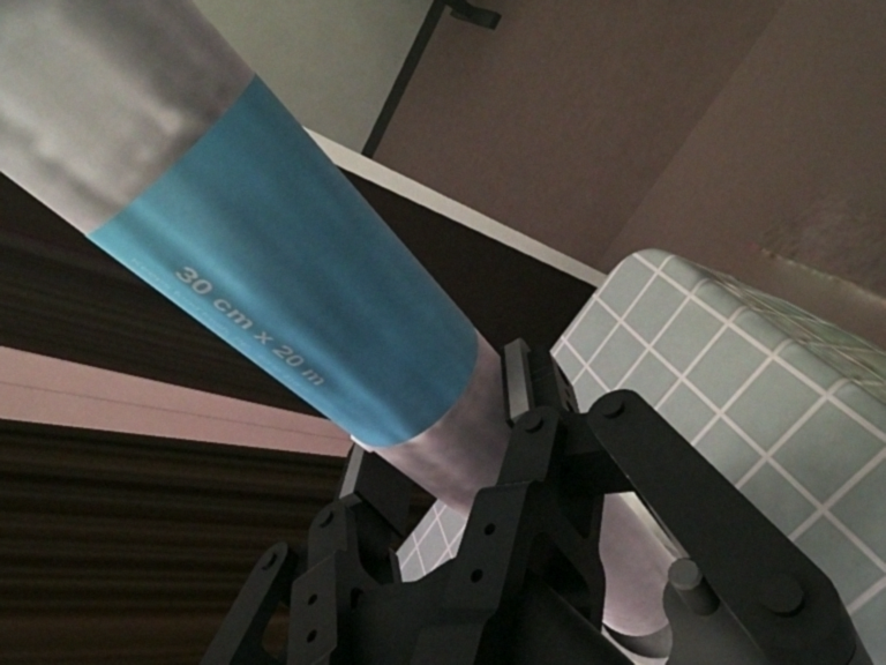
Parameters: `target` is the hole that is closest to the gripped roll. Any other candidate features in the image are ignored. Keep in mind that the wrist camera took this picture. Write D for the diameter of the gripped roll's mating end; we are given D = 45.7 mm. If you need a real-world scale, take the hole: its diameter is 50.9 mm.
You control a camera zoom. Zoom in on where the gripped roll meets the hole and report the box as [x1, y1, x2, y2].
[440, 285, 820, 665]
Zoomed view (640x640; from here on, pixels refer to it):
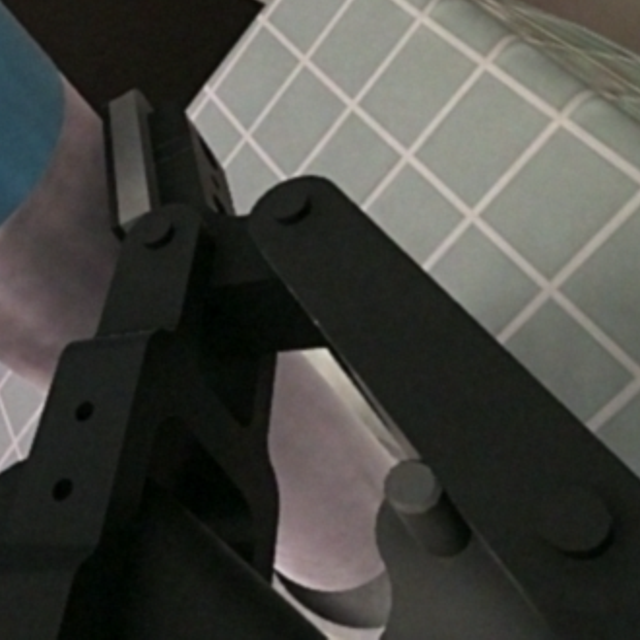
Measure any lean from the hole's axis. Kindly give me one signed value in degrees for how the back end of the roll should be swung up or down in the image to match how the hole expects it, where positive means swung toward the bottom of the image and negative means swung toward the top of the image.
+7°
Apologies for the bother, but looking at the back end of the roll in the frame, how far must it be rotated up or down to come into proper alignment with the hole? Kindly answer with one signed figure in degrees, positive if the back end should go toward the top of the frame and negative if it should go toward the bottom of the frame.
-7°
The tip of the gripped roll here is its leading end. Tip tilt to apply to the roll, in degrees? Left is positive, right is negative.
+15°
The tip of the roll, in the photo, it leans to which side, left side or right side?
right
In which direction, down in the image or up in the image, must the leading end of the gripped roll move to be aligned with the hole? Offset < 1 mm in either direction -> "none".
Down
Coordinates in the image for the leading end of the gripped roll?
(326, 503)
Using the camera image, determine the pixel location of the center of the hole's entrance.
(348, 528)
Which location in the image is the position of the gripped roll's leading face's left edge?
(251, 516)
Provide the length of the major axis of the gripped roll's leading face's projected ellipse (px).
169 px
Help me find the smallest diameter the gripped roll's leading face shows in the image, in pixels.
157 px
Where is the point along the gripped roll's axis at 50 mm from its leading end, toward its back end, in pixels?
(257, 438)
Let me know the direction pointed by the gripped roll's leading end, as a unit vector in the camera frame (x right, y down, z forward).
[0.56, 0.60, 0.58]
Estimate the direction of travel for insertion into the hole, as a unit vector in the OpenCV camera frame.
[0.32, 0.57, 0.75]
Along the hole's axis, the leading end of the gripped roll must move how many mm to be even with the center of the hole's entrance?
Hard to tell from nearly end-on: roughly 4 to 37 mm. A side view would help.
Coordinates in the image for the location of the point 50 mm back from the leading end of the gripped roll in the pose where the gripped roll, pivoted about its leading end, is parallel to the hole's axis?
(314, 458)
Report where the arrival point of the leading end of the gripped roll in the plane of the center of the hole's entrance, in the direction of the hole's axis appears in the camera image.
(329, 515)
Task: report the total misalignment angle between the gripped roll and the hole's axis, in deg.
17 deg
